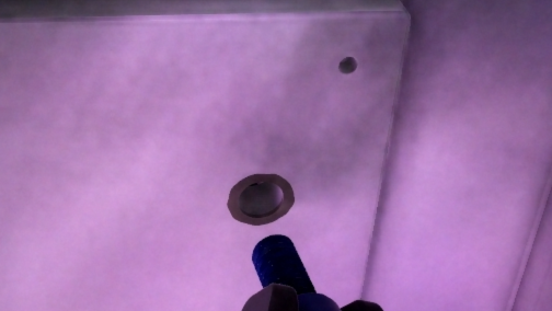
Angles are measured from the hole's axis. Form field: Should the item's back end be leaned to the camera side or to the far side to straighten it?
The back end should be leaned 7° to the far side.

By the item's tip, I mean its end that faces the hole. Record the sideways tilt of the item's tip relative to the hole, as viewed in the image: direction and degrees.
Left, 4°

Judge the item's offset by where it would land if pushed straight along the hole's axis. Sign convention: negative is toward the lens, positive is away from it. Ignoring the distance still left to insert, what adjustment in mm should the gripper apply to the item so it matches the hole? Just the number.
-3.9
